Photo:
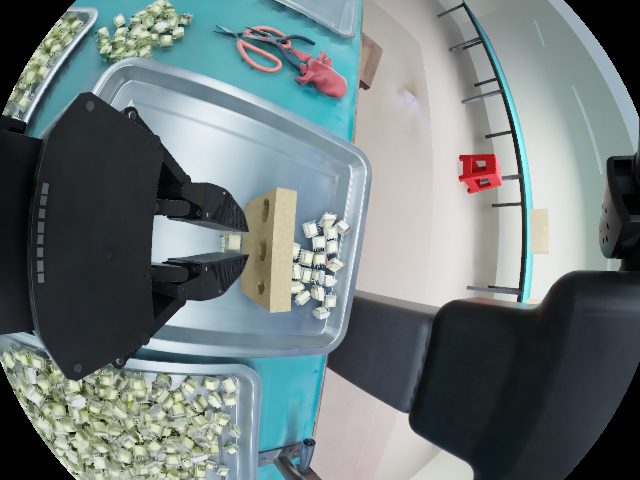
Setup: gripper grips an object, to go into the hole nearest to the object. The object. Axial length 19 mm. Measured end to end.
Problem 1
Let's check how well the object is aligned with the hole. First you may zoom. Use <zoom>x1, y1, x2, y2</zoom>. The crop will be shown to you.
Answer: <zoom>200, 190, 300, 290</zoom>
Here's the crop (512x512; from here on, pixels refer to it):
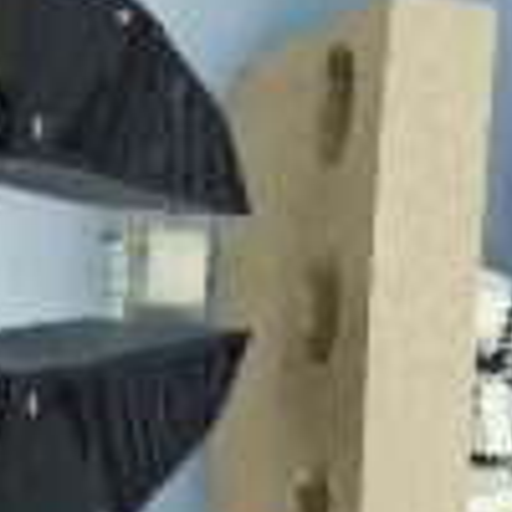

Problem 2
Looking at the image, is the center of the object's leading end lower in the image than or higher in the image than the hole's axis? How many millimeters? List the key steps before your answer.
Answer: Leading end at (202, 270), hole at (320, 300)
Gap along the axis ≈ 18.1 mm
Pushed straight in, it lands at (305, 277)
Its miss has a component of 22.1 px up in the image
Scale that way ≈ 6.05 px/mm
Offset = 22.1 / 6.05 = 3.7 mm
Final answer: higher, 3.7 mm

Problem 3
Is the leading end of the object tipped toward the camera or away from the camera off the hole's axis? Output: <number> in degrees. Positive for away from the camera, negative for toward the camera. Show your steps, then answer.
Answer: If it were straight, the object would be seen about 75° from end-on
It's seen about 67° from end-on
Its tail end leans 75 - 67 = 8° toward the camera, so its leading end points away from the camera
Final answer: 8
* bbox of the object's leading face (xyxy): [192, 216, 214, 325]
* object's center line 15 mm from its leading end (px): (117, 265)
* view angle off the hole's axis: 69°
